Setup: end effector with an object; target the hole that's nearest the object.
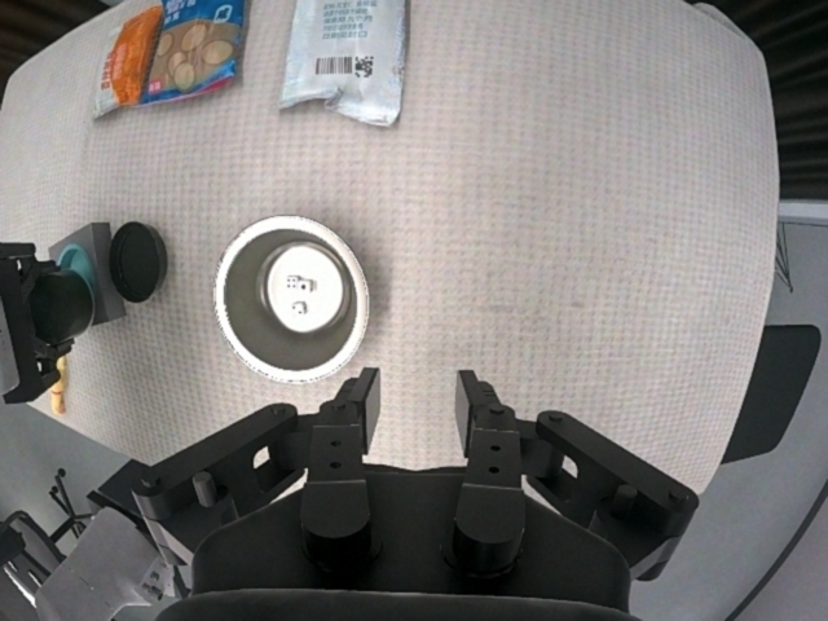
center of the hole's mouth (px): [74, 283]
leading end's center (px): [69, 303]
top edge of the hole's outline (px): [69, 249]
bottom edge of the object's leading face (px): [76, 337]
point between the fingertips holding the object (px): [61, 305]
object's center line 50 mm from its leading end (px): [44, 310]
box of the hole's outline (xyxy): [58, 248, 92, 316]
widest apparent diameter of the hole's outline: 68 px
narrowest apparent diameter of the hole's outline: 33 px
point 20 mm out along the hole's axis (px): [61, 286]
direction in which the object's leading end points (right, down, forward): [-0.32, -0.16, 0.93]
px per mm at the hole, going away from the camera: 0.4
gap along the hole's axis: 14.7 mm
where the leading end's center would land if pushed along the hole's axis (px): [79, 300]

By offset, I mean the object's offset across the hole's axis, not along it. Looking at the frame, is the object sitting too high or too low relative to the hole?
Too low

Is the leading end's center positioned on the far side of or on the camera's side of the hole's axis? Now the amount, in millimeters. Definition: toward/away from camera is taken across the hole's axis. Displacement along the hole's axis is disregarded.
Hard to tell from this view: somewhere between 11.0 mm to the camera's side and 2.0 mm to the far side. I'd look again from closer, or from another side.

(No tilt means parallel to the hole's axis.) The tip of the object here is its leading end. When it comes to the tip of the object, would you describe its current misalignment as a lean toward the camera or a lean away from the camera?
Away

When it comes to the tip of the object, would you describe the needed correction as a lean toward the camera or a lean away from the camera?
Toward
